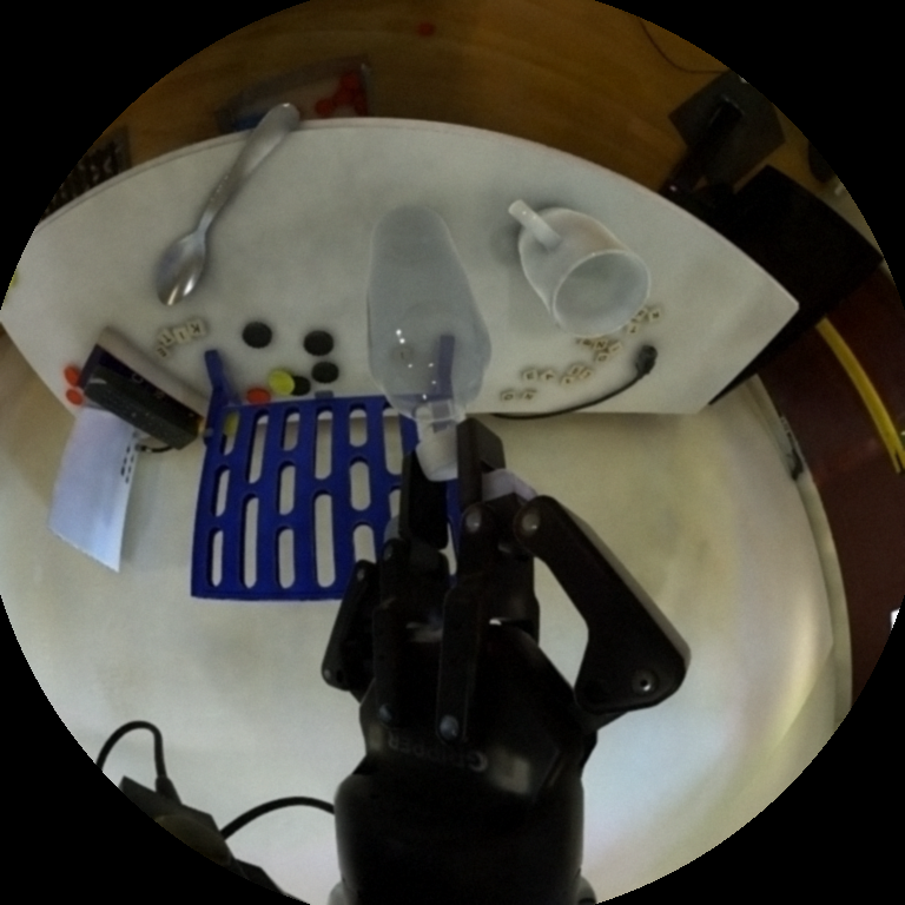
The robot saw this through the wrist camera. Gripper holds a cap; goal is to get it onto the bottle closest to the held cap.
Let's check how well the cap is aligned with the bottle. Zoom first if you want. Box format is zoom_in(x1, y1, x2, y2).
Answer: zoom_in(370, 380, 490, 500)
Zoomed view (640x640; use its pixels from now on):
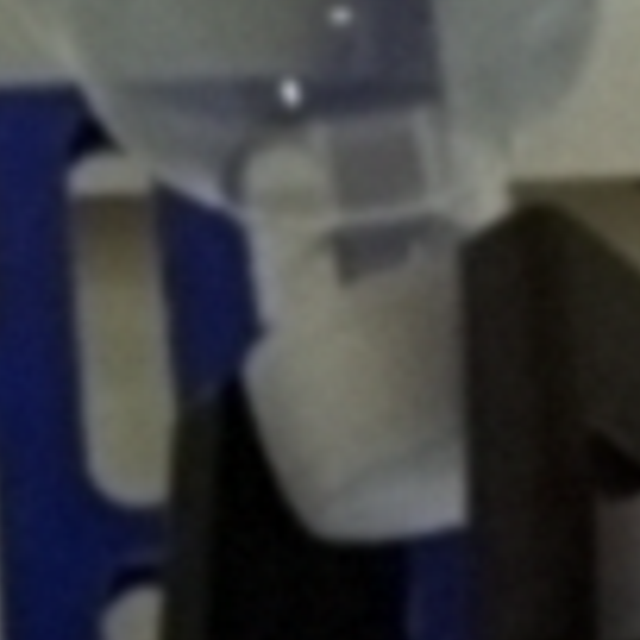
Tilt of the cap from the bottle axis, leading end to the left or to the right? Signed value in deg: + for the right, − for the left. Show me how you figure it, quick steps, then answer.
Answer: Leading end at (415, 332)
10 mm back along its center line: (450, 448)
If it were straight, that would be at (436, 444)
The difference has a component of 13.5 px to the right
At about 12.99 px/mm, that's 13.5 / 12.99 = 1.0 mm
Its rear end leans asin(1.0 / 10) = 6° that way, so its leading end points to the left
Final answer: -6
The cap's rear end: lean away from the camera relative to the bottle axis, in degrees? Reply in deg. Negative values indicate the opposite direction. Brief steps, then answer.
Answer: Leading end at (415, 332)
10 mm back along its center line: (450, 448)
If it were straight, that would be at (436, 444)
The difference has a component of 8.3 px further from the camera
At about 5.6 px/mm, that's 8.3 / 5.6 = 1.5 mm
Its rear end leans asin(1.5 / 10) = 9° that way, so its leading end points nearer to the camera
Final answer: 9
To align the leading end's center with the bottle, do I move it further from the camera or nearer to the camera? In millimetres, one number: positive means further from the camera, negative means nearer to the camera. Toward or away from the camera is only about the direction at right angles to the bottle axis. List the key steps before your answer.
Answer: Leading end at (415, 332), bottle at (386, 282)
Gap along the axis ≈ 5.2 mm
Pushed straight on, it lands at (405, 276)
Its miss has a component of 1.8 px nearer to the camera
Scale that way ≈ 6.41 px/mm
Offset = 1.8 / 6.41 = 0.3 mm
Final answer: 0.3
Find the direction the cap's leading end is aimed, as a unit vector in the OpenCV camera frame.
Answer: [-0.27, -0.91, 0.32]
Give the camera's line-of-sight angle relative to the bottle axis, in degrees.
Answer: 59°
